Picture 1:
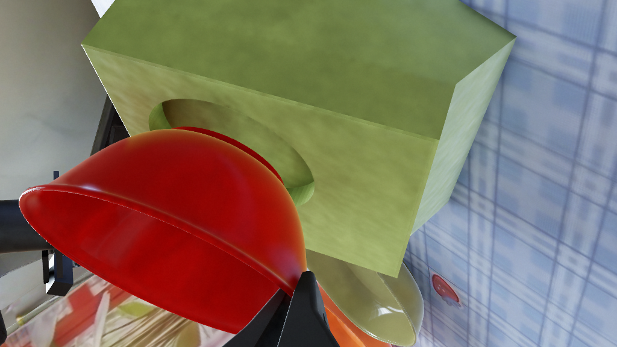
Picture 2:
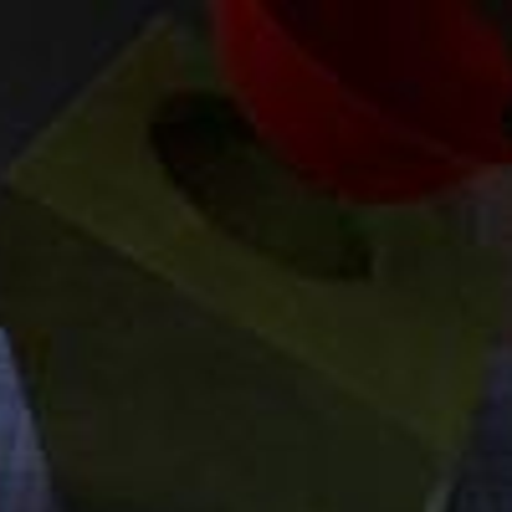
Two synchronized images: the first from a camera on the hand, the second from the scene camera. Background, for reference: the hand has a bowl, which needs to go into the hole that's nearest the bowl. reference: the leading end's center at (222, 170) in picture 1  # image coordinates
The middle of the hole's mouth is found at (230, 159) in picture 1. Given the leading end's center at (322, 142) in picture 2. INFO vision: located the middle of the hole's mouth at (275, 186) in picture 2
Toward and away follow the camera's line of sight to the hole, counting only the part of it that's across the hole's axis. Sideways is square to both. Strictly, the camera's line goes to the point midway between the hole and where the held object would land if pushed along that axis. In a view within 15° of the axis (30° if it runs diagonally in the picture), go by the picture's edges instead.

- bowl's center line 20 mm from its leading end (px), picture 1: (201, 211)
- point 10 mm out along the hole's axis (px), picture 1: (221, 178)
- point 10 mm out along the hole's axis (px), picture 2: (288, 162)
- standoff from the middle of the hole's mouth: 14.5 mm
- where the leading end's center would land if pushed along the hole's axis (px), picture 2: (304, 176)
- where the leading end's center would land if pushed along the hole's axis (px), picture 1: (236, 142)

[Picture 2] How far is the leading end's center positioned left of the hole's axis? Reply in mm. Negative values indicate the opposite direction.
-6.1

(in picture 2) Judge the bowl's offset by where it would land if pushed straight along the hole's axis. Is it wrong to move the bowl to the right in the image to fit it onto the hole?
Yes

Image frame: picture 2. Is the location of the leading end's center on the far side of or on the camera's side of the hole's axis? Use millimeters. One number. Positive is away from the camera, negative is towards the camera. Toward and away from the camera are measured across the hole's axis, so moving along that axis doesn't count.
16.0

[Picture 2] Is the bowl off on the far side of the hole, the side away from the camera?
Yes
